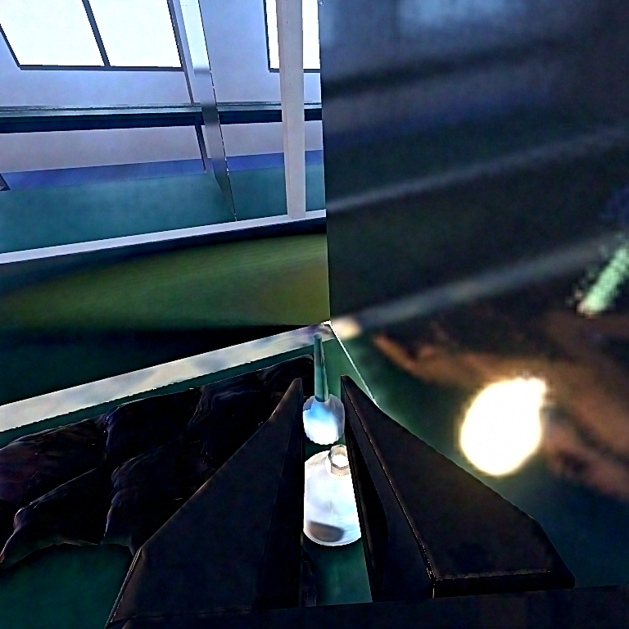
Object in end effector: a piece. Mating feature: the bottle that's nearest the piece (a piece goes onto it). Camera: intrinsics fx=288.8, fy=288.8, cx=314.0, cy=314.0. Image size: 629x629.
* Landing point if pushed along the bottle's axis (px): x=322, y=464
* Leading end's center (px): x=324, y=425
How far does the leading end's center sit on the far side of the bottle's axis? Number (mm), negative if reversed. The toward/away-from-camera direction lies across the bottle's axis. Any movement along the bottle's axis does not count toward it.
-4.7
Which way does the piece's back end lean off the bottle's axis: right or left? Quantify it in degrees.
4.0 degrees left
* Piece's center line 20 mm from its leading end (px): x=321, y=393
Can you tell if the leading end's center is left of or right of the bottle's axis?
Left
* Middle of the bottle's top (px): x=340, y=456
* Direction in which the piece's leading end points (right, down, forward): [0.06, 0.79, 0.61]
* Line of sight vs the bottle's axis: 24.9 degrees
